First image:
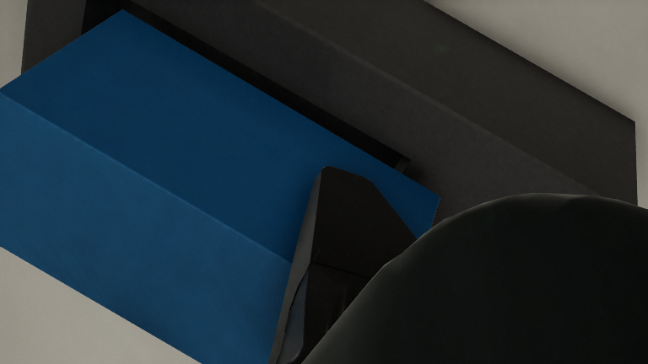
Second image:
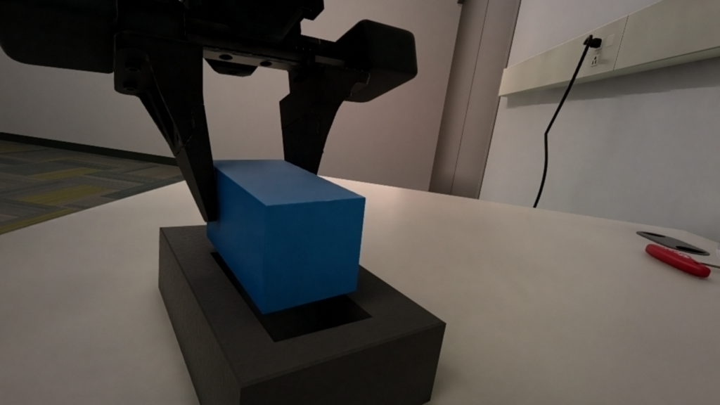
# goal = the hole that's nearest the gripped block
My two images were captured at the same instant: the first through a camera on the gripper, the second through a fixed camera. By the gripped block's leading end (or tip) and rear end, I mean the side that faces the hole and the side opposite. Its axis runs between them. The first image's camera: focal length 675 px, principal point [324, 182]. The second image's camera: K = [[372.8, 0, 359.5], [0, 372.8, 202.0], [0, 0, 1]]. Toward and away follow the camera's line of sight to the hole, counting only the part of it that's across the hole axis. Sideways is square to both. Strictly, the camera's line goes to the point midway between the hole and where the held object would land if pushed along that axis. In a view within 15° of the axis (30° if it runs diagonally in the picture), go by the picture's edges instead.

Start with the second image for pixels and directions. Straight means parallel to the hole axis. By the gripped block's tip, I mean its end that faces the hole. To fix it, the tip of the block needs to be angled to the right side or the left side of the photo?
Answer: It needs to be angled to the left side.
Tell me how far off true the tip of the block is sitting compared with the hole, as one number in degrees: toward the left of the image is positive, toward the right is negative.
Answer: -3°
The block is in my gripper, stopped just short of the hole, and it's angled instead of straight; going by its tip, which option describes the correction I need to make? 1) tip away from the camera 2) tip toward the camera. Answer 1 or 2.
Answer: 2
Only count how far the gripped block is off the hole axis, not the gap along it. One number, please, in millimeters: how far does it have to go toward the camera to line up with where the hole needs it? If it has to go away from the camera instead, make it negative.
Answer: +8.5 mm
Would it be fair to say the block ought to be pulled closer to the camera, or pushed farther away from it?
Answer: pulled
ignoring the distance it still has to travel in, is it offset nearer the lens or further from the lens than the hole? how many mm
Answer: further from the lens, 8.5 mm
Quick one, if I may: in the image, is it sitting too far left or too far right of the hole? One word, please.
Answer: left
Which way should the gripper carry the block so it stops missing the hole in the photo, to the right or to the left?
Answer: It should carry it to the right.
